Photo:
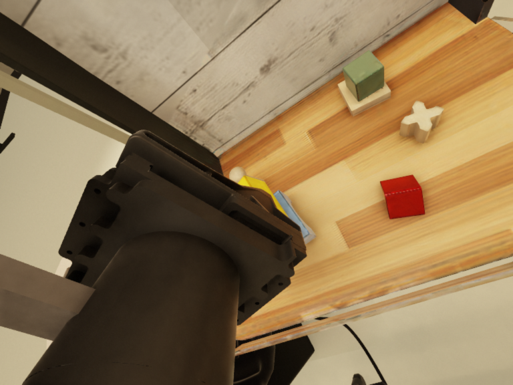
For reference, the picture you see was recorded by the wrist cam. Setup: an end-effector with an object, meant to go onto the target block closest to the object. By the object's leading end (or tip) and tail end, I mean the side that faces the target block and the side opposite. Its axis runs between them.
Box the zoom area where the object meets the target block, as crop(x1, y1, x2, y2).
crop(210, 160, 330, 280)
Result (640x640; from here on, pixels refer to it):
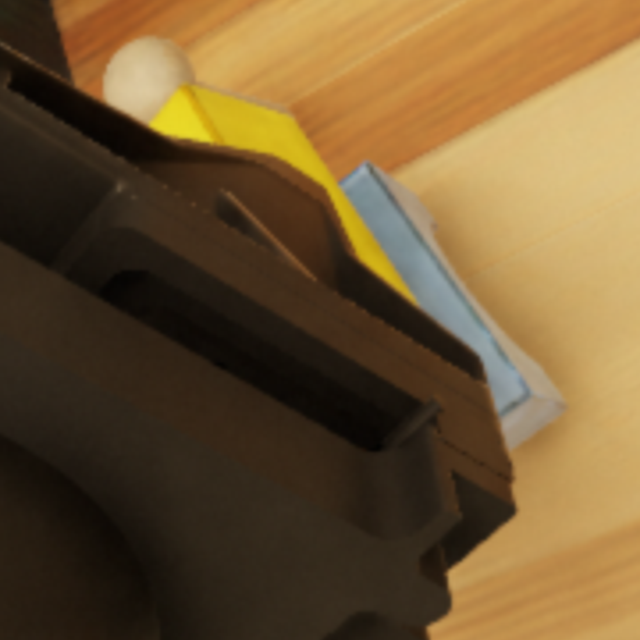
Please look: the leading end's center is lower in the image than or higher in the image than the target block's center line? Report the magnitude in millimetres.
0 mm
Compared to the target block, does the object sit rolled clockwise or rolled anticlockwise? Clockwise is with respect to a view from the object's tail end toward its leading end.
Anticlockwise
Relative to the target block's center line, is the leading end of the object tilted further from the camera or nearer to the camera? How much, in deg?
11.5° nearer
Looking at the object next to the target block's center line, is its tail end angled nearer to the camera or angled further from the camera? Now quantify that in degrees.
11.5° further
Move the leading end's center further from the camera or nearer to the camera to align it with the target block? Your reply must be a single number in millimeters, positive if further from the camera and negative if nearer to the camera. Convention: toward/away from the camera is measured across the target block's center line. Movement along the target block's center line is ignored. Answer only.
0
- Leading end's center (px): [319, 285]
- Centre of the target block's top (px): [386, 313]
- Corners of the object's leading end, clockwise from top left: [293, 114], [463, 366], [347, 475], [202, 219]
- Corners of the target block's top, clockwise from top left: [259, 243], [366, 155], [535, 393], [408, 486]
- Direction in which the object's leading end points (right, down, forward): [0.67, 0.18, 0.72]
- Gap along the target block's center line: 33 mm
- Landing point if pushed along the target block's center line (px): [388, 314]
